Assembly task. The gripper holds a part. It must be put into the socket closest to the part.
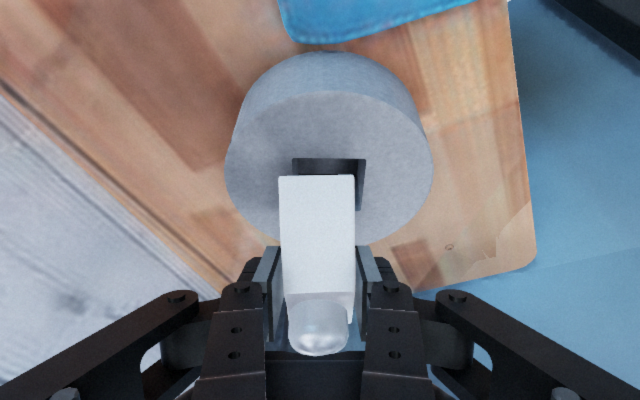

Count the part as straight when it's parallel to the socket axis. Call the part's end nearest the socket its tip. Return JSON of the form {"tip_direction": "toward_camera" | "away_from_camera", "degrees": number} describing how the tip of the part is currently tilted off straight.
{"tip_direction": "toward_camera", "degrees": 4.0}
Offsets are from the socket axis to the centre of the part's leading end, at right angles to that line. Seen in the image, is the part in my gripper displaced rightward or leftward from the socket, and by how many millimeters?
Leftward, 5 mm
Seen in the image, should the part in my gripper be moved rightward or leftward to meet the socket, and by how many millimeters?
Rightward, 5 mm
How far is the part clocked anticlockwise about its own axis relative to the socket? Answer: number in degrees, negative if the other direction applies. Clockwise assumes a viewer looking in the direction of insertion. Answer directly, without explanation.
1.9
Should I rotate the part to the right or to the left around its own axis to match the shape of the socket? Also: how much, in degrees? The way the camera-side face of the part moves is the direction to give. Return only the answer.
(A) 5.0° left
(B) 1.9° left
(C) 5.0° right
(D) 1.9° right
D
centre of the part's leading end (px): x=317, y=199
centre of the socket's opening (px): x=328, y=186
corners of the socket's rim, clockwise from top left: x=291, y=157, x=366, y=158, x=360, y=211, x=294, y=210
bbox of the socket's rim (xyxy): [291, 157, 366, 211]
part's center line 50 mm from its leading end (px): x=317, y=293
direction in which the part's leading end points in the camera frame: [0.00, -0.74, 0.67]
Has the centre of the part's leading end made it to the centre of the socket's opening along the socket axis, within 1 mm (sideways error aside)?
no
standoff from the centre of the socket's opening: 10 mm
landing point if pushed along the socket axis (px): x=317, y=186
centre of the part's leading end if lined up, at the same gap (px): x=328, y=199
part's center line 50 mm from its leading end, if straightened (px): x=315, y=288
